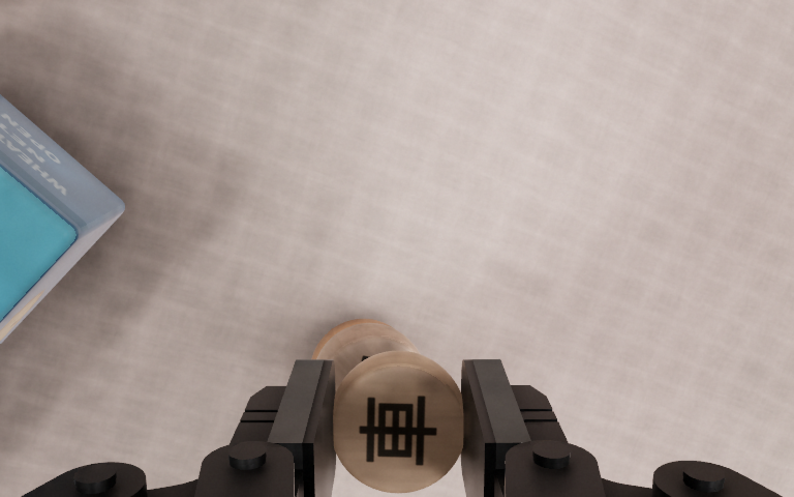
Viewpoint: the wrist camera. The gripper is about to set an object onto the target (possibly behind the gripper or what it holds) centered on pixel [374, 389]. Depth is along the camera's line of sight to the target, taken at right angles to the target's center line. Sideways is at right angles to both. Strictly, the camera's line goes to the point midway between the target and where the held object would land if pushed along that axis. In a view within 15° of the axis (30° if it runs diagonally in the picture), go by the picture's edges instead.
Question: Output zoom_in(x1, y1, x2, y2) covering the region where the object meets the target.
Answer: zoom_in(230, 187, 540, 497)
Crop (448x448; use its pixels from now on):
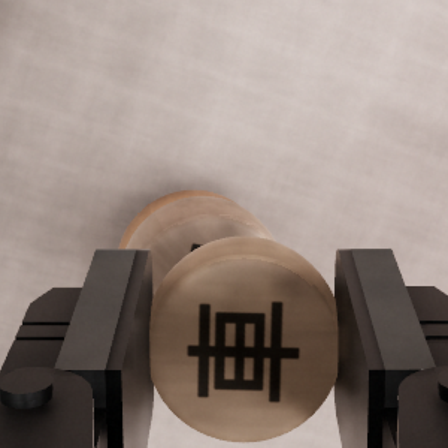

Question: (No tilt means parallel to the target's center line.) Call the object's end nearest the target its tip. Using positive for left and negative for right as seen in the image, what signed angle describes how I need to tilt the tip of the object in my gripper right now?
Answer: 9°

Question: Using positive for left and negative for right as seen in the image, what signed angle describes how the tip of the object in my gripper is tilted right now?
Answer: -9°

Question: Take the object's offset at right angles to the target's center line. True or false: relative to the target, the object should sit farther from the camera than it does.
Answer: True

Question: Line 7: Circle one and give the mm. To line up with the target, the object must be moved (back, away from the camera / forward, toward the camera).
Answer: Back, away from the camera, 3.8 mm

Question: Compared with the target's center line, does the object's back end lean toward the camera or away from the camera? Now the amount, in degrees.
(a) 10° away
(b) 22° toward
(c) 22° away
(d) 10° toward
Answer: d

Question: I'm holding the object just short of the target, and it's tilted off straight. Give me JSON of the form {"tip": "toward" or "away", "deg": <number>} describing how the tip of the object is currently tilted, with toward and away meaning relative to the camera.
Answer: {"tip": "away", "deg": 10}
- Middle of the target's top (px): (209, 293)
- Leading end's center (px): (244, 324)
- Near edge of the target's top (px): (173, 225)
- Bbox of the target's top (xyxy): [128, 215, 288, 368]
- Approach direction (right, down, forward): [-0.22, -0.22, 0.95]
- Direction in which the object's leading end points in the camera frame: [0.00, -0.14, 0.99]
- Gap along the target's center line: 22.3 mm
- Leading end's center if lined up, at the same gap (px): (241, 355)
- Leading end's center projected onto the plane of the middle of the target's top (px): (211, 264)
